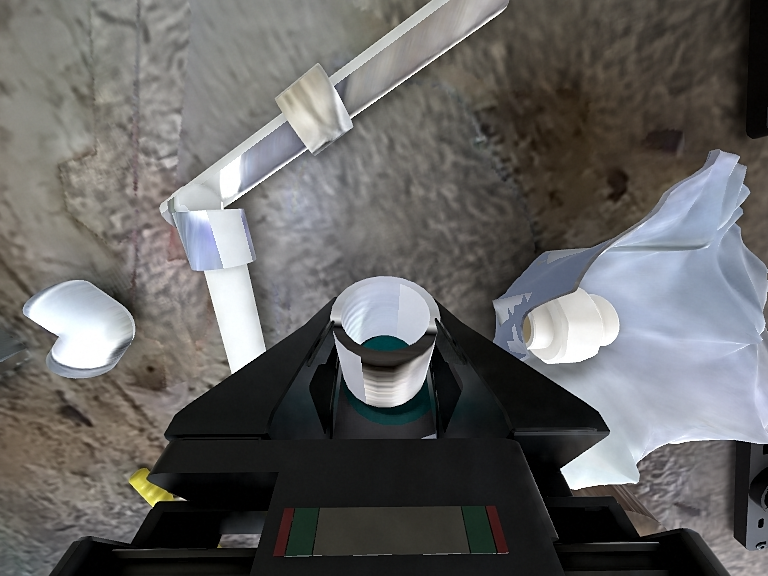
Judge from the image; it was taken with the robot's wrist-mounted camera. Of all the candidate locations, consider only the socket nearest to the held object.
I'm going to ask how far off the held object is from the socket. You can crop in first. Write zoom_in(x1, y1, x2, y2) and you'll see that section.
zoom_in(230, 260, 430, 460)
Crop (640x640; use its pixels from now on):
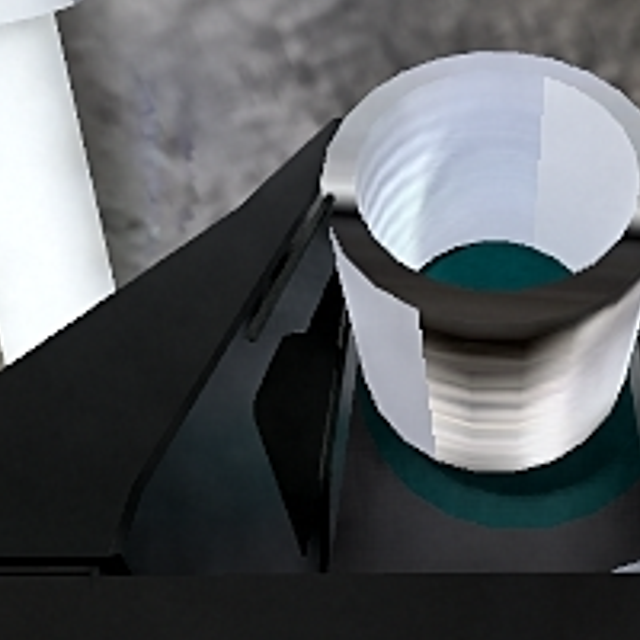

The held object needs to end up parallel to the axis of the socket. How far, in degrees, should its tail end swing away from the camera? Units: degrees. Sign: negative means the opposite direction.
0
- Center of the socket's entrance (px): x=517, y=350
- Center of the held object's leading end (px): x=494, y=331
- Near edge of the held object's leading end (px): x=503, y=472
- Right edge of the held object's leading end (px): x=626, y=324
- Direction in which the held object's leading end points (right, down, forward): [-0.01, 0.72, 0.69]
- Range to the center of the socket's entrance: 13.5 cm
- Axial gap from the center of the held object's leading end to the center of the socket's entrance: 6.6 mm
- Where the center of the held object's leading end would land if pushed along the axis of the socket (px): x=496, y=350
